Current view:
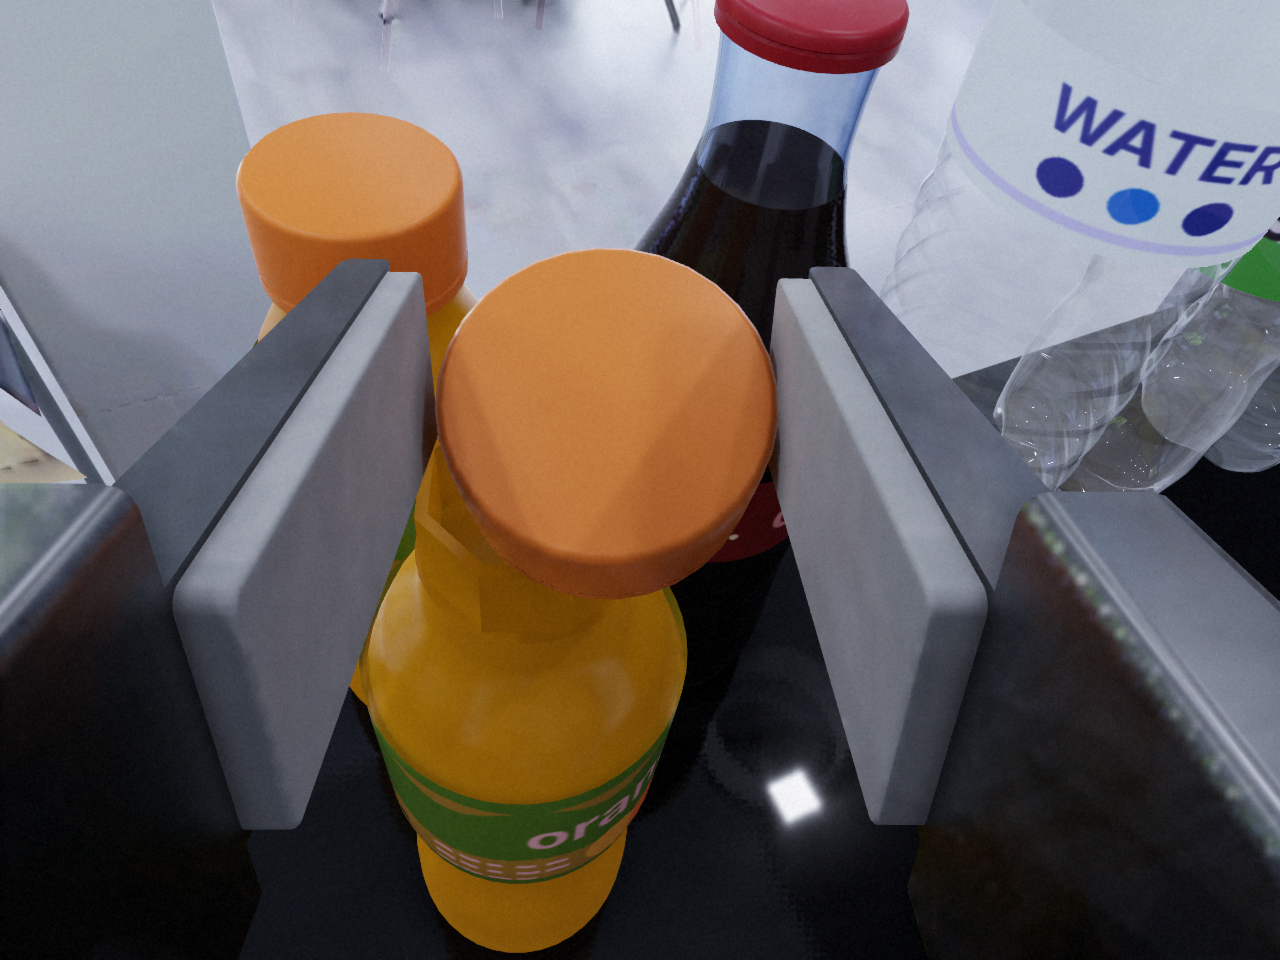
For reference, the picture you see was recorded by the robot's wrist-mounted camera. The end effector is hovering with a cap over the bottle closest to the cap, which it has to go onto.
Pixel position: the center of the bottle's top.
[530, 482]
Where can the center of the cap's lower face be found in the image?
[607, 455]
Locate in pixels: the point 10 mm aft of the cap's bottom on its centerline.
[607, 423]
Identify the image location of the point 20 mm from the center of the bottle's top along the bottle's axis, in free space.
[533, 357]
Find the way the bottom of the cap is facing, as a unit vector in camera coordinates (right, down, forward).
[-0.04, 0.29, 0.96]
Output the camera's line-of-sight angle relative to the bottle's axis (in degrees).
37
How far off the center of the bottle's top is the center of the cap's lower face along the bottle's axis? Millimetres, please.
5.5 mm
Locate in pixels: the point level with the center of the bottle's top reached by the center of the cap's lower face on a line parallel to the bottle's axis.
[603, 485]
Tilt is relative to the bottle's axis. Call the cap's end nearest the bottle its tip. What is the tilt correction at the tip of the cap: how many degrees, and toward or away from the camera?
21° toward the camera
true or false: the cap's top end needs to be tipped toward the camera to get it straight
false
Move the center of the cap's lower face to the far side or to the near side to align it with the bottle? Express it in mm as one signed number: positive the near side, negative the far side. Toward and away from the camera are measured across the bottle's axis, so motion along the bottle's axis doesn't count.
0.4
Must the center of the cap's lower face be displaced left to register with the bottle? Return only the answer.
yes
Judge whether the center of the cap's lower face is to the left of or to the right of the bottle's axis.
right
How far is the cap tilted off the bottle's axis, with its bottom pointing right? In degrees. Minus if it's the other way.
3
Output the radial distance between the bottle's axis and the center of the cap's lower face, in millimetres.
8.4
